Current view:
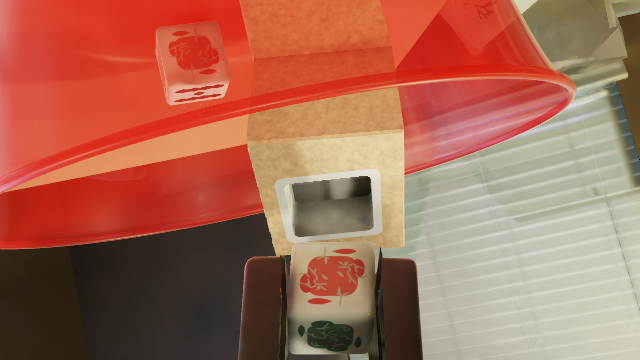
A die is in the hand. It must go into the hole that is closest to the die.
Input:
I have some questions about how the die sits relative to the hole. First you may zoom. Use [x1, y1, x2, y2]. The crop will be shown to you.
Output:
[220, 70, 510, 360]
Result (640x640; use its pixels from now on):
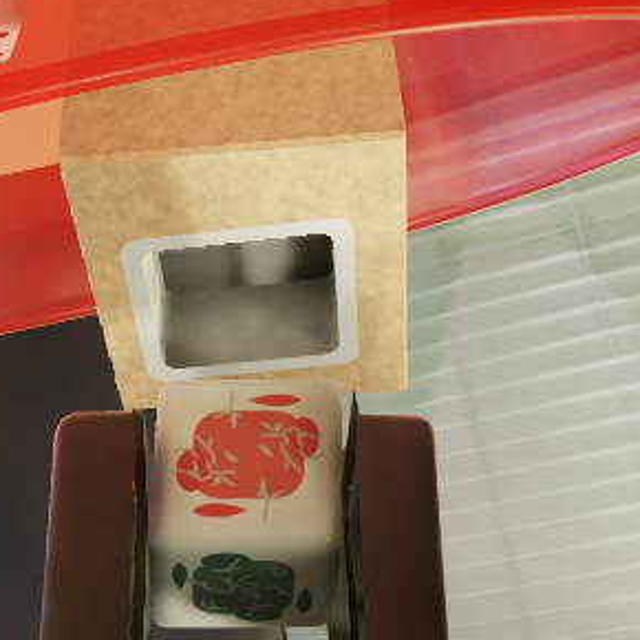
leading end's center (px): (247, 426)
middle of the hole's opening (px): (244, 305)
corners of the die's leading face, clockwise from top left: (158, 370), (342, 374), (328, 477), (162, 473)
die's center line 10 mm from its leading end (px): (247, 524)
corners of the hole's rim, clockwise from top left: (138, 248), (333, 233), (340, 356), (164, 369)
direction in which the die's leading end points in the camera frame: [0.01, -0.75, 0.66]
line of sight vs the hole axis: 50.3°
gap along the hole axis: 10 mm
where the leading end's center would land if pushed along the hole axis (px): (245, 343)

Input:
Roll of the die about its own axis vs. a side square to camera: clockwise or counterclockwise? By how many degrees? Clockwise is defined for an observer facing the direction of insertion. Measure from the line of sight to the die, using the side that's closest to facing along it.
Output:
1.6° clockwise

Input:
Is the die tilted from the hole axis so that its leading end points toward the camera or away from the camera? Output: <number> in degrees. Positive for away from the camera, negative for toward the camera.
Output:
-0.8

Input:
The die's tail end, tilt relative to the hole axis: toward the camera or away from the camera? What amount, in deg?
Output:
0.8° away

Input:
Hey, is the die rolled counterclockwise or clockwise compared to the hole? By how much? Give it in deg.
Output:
6.6° clockwise

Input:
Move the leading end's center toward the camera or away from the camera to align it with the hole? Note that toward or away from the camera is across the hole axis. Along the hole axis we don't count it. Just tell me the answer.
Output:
toward

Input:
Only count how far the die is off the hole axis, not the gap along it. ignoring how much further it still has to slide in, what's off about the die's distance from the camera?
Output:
it's too far
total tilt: 1.7°
